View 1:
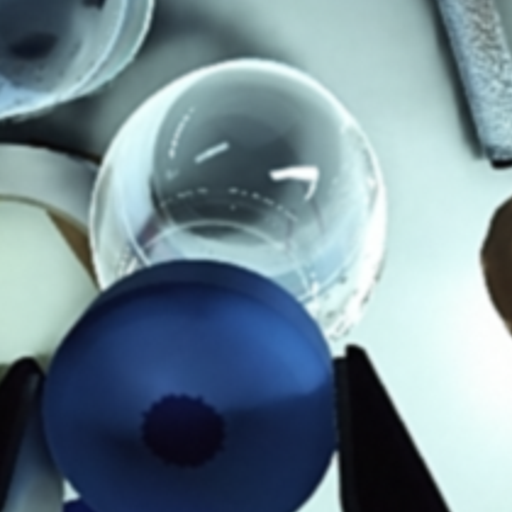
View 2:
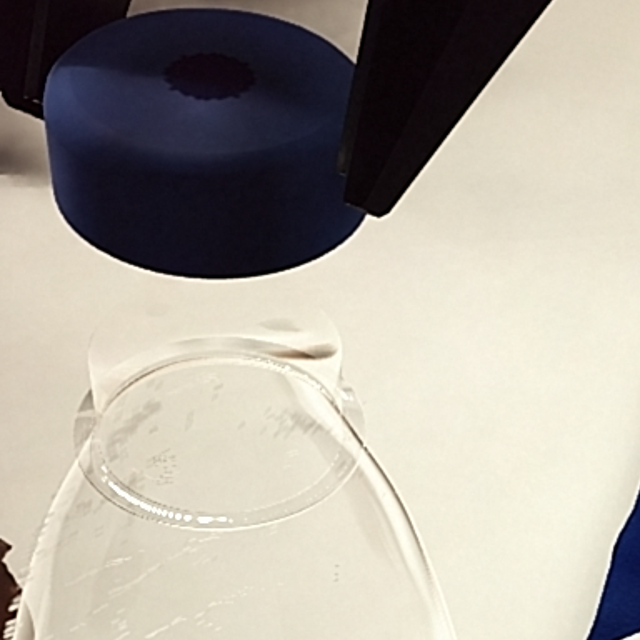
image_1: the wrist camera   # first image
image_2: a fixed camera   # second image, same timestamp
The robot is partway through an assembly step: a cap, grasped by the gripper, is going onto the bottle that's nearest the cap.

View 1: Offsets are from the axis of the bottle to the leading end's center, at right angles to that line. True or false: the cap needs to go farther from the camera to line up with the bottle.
False
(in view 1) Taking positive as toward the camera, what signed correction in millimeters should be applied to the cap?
+1.8 mm
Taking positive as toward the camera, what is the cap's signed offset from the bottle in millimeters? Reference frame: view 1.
-1.8 mm
